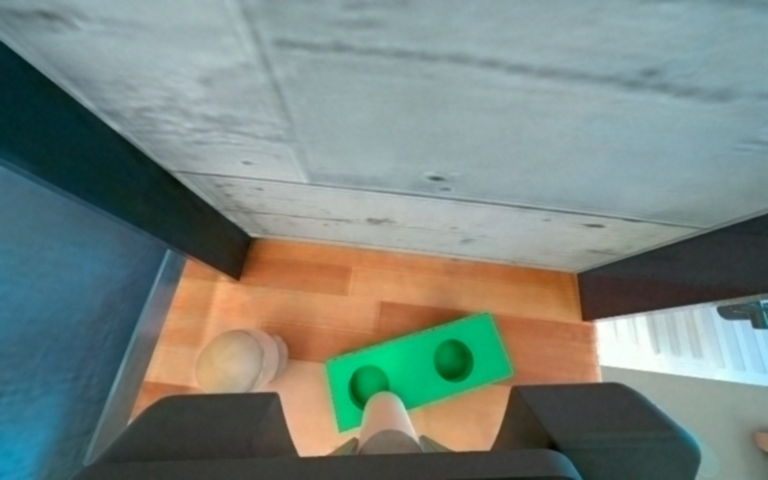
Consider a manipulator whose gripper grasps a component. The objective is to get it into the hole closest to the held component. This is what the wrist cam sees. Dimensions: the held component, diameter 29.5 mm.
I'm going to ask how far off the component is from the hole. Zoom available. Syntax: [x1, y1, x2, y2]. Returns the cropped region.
[300, 290, 490, 480]
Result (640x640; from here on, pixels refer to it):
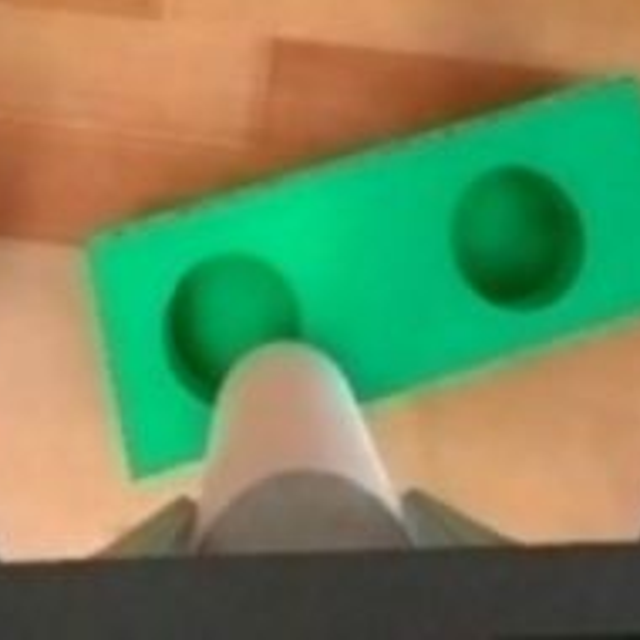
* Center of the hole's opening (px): (231, 328)
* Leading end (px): (285, 421)
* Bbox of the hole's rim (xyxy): [161, 251, 301, 408]
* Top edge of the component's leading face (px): (285, 341)
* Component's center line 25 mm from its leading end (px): (288, 455)
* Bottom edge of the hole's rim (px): (230, 408)
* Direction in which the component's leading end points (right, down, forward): [-0.03, 0.34, 0.94]
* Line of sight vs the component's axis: 13°
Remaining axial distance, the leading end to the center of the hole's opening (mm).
Can't tell exactly from nearly end-on: roughly 0 to 21 mm. A look from the side would help.
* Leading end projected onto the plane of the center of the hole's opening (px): (284, 417)
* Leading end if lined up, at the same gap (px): (231, 330)
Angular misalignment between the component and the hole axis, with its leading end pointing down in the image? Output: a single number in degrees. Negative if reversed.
1
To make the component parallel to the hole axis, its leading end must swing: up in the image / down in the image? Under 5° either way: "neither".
neither
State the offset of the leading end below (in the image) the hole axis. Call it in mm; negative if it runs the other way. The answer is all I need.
17.0
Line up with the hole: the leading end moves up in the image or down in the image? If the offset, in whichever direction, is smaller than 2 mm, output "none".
Up
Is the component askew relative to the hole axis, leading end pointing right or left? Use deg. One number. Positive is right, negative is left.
-1
